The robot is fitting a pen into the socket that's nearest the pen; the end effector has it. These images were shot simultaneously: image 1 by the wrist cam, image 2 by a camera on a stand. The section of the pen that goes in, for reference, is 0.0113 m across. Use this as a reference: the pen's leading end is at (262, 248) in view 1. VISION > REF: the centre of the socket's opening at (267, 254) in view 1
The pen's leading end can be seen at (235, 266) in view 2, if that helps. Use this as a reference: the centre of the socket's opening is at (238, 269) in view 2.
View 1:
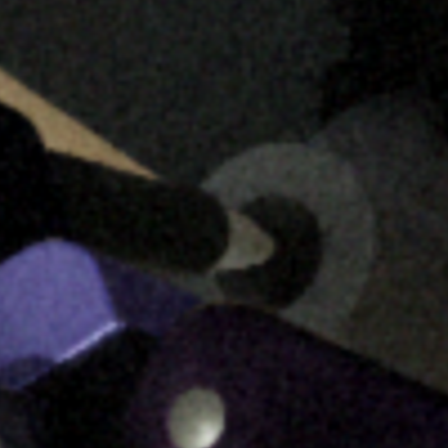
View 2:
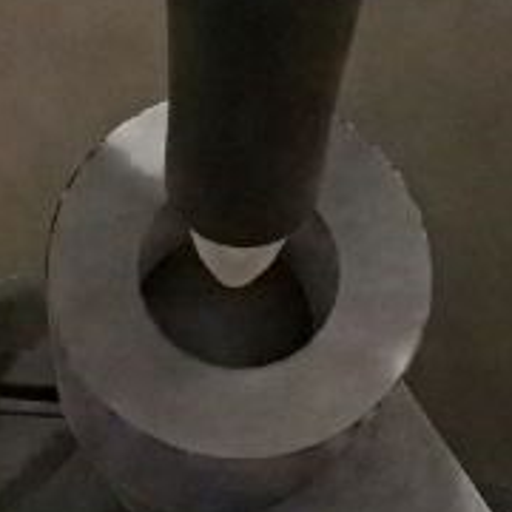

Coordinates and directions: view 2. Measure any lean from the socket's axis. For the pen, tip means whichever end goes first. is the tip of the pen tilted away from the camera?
no
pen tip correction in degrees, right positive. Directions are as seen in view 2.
-4
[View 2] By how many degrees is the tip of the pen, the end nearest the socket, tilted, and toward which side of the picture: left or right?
4° to the right
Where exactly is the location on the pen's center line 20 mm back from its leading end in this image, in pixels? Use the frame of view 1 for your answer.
(182, 230)
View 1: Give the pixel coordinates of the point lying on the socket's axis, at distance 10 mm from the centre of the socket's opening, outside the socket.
(228, 236)
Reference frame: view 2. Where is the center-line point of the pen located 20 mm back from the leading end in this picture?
(243, 162)
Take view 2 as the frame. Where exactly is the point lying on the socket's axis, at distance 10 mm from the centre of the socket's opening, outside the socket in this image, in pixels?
(248, 236)
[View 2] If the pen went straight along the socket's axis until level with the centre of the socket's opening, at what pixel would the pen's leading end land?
(233, 273)
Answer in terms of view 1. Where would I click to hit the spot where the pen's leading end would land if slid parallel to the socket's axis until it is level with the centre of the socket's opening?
(270, 252)
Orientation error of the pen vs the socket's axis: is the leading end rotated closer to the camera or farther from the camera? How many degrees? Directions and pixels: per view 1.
4 degrees farther
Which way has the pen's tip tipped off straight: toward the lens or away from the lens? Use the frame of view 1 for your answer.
Away from the lens, by 4°.
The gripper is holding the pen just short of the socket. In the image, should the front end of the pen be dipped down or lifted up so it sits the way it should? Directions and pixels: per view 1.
down
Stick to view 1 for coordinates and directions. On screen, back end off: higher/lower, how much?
Lower, 6°
